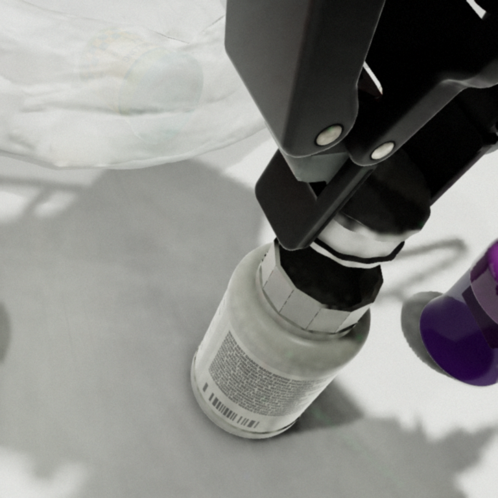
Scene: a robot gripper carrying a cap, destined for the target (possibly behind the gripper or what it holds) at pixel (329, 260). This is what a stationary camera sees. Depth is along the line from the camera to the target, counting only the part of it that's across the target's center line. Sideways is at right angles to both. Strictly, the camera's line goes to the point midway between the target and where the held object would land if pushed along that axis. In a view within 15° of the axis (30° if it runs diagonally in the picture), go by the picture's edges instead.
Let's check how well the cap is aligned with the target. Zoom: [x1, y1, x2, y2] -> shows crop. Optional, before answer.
[200, 120, 490, 410]
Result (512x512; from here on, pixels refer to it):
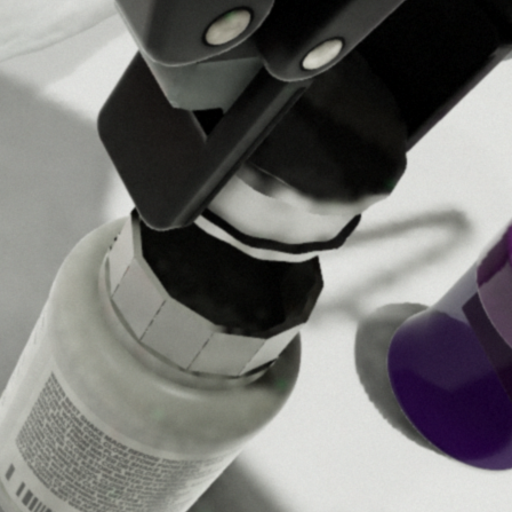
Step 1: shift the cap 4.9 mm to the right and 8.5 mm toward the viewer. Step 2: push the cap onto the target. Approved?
No. Tilt the cap's top 5° to the left, pivoting on its bottom. Then make that move, and push it straight on.
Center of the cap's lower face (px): x=251, y=155
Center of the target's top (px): x=227, y=248
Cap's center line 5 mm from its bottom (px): x=266, y=136
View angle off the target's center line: 44°
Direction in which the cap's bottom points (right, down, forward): [-0.37, 0.55, 0.75]
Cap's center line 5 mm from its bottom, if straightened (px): x=264, y=135
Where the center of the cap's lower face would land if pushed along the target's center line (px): x=222, y=201
